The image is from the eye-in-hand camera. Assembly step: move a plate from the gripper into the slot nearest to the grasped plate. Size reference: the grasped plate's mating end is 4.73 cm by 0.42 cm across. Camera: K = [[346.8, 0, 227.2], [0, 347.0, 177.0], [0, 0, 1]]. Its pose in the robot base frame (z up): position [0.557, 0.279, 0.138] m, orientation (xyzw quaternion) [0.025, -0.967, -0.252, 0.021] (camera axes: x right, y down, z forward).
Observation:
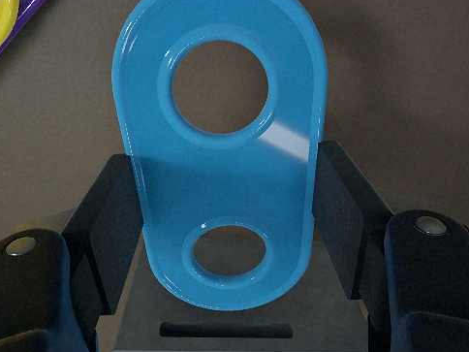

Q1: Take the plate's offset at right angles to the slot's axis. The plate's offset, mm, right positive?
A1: 2 mm

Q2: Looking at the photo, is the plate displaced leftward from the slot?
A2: No

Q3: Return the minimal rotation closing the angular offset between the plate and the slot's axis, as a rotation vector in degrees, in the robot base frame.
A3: [1, 0, -6]

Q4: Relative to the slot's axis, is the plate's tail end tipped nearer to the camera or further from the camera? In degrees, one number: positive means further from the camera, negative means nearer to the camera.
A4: -1

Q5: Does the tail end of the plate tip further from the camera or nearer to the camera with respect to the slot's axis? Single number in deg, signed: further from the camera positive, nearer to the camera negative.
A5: -1

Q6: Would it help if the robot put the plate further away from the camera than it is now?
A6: No

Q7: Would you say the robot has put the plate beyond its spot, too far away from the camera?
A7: Yes

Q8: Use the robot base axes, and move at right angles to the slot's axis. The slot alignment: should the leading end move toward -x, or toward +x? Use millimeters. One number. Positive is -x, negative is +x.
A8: -2

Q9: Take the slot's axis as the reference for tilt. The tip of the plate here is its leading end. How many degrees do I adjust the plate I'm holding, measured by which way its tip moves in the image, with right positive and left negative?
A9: -6°

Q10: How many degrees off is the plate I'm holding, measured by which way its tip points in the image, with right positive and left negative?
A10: 6°

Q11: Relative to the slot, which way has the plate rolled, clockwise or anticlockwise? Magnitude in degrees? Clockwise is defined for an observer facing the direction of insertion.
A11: 0°

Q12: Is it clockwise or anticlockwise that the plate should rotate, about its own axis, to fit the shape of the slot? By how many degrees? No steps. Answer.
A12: 0°

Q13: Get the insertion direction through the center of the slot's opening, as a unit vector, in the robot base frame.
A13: [0.00, 1.00, 0.00]
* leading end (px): (233, 307)
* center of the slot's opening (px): (226, 330)
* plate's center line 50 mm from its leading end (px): (225, 188)
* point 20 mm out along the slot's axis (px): (230, 291)
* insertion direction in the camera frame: [-0.06, 0.87, 0.49]
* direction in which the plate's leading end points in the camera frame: [0.05, 0.86, 0.50]
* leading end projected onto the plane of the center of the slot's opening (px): (231, 328)
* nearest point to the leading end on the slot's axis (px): (228, 309)
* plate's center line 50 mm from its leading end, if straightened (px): (244, 187)
